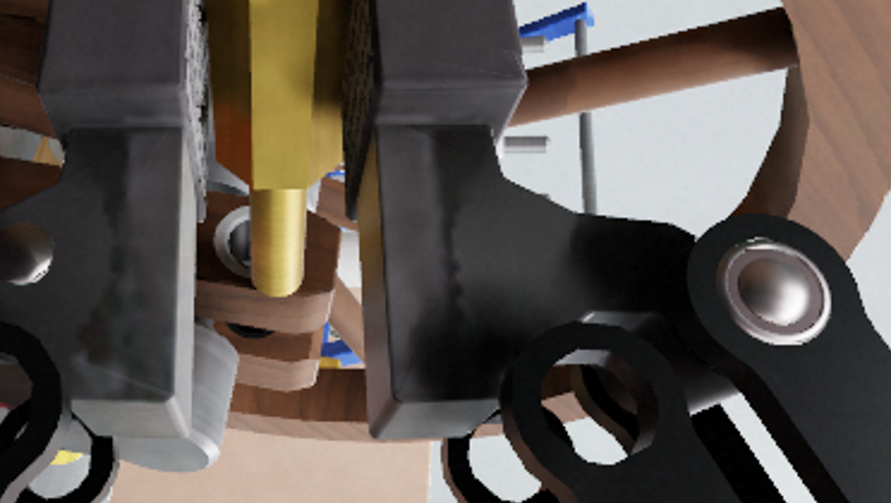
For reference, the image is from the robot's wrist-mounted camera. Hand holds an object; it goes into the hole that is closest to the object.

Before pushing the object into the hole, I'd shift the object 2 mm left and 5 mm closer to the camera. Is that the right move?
No. That move goes the wrong way. Move the object 2 mm left and 5 mm farther from the camera. Then push it straight in.
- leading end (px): (276, 279)
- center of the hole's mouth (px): (258, 241)
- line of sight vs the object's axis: 33°
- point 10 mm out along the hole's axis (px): (260, 180)
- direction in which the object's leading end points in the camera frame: [0.03, 0.62, 0.78]
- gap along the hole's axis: 0 mm
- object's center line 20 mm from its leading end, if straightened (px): (284, 147)
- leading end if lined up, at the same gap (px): (258, 239)
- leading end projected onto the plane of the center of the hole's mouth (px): (276, 282)
